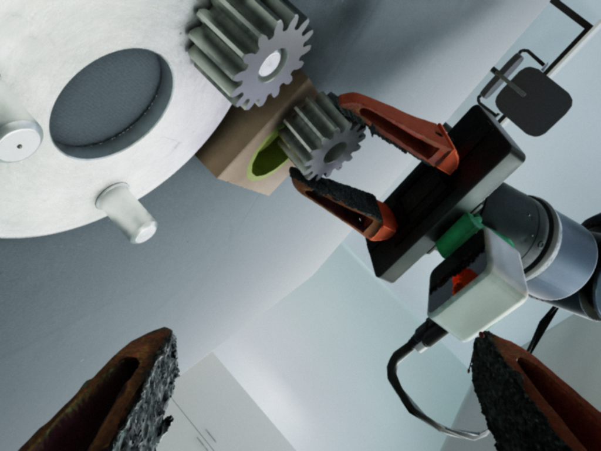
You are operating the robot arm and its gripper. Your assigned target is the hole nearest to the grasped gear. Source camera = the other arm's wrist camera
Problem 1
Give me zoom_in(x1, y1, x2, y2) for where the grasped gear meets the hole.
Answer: zoom_in(170, 0, 440, 270)
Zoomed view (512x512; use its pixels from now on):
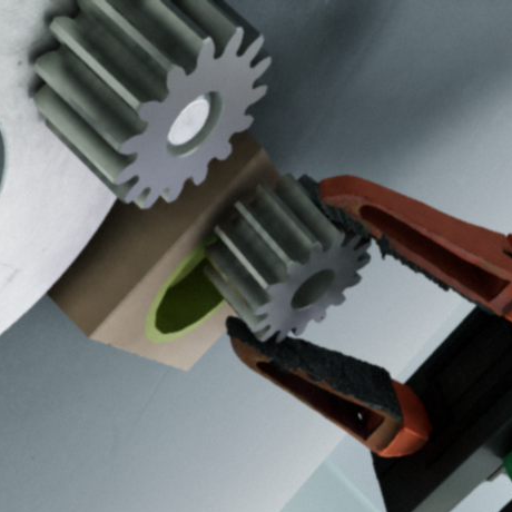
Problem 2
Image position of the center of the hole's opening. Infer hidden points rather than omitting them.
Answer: [209, 279]
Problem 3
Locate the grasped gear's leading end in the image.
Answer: [262, 231]
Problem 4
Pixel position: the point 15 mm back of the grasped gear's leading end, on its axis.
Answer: [292, 266]
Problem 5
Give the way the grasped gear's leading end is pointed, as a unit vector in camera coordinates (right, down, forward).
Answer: [-0.57, -0.74, 0.36]
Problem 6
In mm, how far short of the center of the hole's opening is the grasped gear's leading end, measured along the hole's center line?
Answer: 6.8 mm
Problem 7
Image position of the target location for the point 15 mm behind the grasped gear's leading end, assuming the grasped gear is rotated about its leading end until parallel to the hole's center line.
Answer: [297, 265]
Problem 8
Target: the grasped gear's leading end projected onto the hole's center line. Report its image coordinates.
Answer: [224, 294]
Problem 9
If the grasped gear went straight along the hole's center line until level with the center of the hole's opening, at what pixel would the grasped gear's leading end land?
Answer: [246, 216]
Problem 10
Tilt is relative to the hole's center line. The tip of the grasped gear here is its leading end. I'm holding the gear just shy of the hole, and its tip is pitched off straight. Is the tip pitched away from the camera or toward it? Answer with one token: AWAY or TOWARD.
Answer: AWAY
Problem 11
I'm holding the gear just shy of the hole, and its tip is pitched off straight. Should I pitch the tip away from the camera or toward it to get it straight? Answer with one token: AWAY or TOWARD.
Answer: TOWARD
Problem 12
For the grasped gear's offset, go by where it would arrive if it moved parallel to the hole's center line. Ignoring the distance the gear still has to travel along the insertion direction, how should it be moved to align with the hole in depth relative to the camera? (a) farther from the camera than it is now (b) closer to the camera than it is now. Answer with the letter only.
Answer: a
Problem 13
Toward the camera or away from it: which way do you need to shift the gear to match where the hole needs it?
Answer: Away
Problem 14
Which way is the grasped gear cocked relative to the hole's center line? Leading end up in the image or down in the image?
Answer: up
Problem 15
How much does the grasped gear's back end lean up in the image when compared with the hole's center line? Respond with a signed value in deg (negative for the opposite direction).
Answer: -5
